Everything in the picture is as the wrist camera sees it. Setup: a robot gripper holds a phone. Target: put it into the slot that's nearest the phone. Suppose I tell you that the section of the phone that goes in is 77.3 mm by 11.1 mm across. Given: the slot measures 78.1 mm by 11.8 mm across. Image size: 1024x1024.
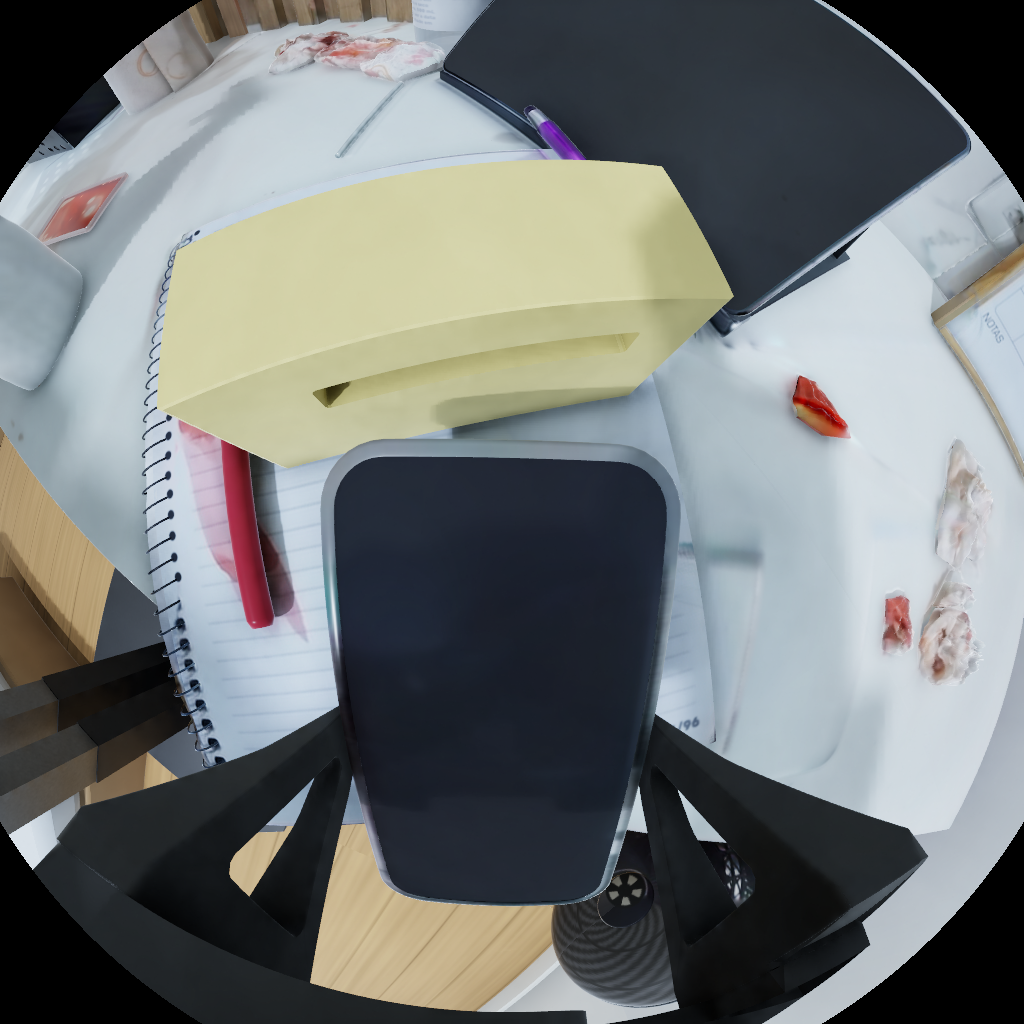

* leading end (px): x=501, y=440
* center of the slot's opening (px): x=481, y=363
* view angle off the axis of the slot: 66 degrees
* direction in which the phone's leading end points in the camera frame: [0.02, -0.99, -0.11]
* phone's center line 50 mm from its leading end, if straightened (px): x=555, y=670
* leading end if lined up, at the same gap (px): x=500, y=445
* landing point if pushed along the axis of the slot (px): x=480, y=354

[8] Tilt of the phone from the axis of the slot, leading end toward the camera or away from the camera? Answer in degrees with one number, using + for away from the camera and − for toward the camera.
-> -9

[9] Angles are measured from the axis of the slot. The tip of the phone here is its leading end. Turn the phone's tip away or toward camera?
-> away

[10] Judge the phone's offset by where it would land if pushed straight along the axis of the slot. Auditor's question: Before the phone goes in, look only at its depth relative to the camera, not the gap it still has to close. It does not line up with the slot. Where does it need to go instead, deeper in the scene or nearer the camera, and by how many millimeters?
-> Deeper in the scene, 5 mm

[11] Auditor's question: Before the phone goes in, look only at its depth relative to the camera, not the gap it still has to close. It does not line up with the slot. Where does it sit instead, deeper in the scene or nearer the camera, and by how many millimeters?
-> Nearer the camera, 5 mm

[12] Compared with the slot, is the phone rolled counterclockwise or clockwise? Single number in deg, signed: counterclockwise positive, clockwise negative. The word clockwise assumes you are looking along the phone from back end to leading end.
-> +6
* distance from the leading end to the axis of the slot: 5 mm
